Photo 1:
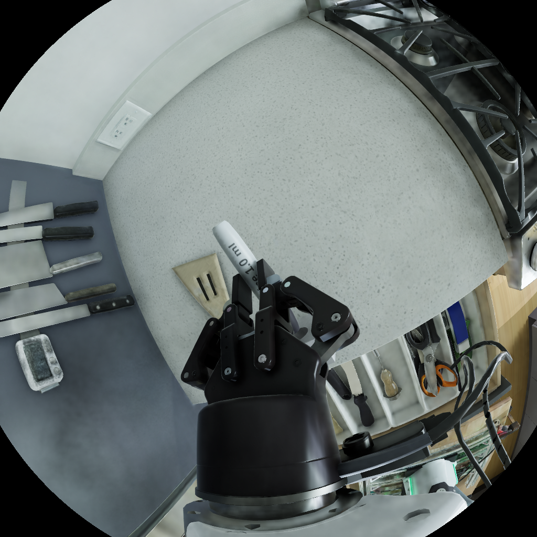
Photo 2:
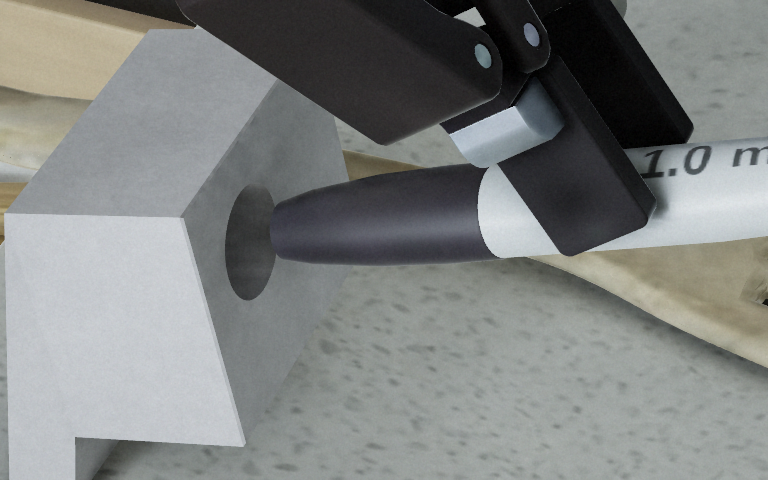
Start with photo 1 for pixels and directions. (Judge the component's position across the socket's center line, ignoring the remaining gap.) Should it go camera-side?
No.
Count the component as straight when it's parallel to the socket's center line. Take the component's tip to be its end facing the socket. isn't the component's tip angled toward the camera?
no
